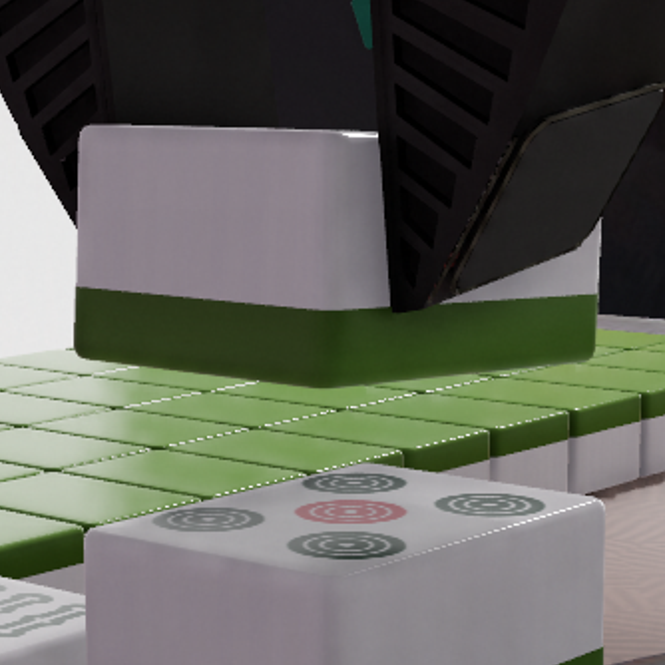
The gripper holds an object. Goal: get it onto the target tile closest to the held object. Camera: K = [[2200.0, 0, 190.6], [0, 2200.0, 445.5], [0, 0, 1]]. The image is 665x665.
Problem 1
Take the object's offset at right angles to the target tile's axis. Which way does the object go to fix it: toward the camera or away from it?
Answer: Toward the camera, 4 mm.
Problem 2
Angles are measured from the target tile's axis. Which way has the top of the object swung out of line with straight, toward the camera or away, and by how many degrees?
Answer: Away from the camera, 3°
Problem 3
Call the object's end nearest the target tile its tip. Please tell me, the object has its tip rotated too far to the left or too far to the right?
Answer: Too far to the left.
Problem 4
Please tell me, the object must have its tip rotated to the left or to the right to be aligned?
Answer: To the right.
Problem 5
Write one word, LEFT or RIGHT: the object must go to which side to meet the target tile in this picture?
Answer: RIGHT
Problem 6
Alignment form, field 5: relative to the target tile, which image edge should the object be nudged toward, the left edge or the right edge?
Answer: Right edge
